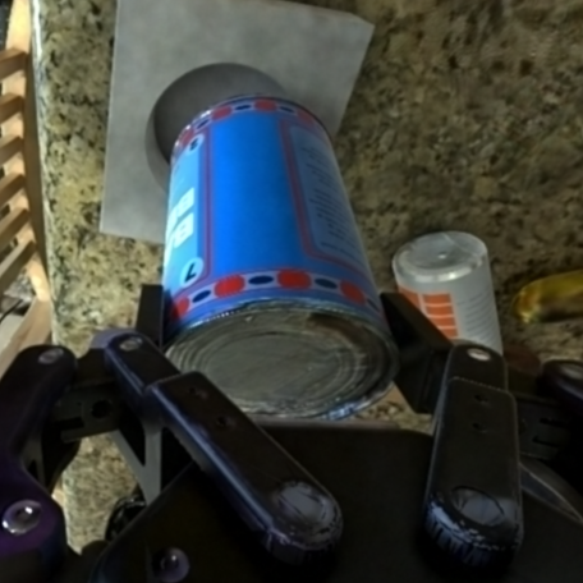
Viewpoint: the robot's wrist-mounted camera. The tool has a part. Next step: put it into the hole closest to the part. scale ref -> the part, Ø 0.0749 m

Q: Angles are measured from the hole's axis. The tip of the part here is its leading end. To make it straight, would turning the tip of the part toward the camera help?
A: No
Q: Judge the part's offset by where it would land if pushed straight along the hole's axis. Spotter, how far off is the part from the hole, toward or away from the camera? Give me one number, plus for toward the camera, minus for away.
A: -6.5 mm
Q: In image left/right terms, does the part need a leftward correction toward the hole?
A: Yes
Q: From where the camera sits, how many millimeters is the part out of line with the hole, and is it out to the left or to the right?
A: 13.0 mm, to the right
